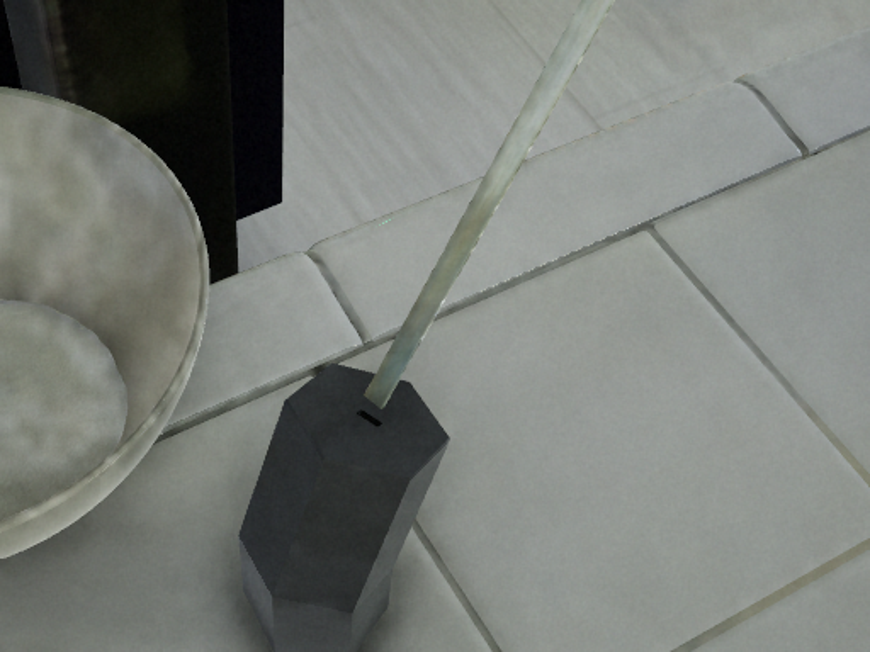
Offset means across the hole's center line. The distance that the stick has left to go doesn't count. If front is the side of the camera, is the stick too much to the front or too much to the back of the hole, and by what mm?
Too much to the back, 1.8 mm.
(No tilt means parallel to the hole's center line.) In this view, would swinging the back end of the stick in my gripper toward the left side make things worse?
No
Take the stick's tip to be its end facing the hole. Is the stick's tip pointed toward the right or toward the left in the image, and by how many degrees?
Toward the left, 6°
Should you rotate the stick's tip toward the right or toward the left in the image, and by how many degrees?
Toward the right, 6°
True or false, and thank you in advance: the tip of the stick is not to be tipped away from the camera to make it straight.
True
